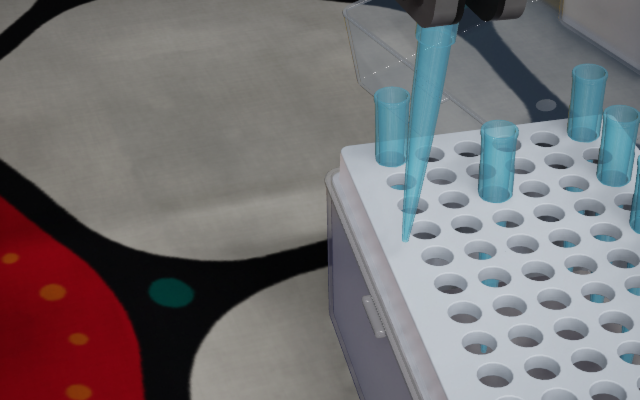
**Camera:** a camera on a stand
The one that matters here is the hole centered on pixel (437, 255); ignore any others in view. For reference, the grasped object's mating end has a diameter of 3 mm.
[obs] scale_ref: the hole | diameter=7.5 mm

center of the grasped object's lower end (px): [405, 240]
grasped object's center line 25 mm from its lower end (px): [418, 148]
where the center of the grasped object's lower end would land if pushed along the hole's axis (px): [404, 265]
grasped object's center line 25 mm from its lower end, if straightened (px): [409, 150]
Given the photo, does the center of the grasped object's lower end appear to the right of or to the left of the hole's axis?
left
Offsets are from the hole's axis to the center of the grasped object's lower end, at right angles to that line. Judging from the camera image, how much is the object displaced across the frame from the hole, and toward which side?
7.7 mm toward the left
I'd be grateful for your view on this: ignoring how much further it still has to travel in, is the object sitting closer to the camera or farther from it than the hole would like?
closer
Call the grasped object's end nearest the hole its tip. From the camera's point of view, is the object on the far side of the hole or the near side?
The near side
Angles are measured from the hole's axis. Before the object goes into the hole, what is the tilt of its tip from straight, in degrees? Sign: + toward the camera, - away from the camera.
+2.5°
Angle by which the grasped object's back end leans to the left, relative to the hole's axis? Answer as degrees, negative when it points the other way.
-4.7
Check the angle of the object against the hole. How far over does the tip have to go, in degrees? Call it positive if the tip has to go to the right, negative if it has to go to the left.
+4.7°
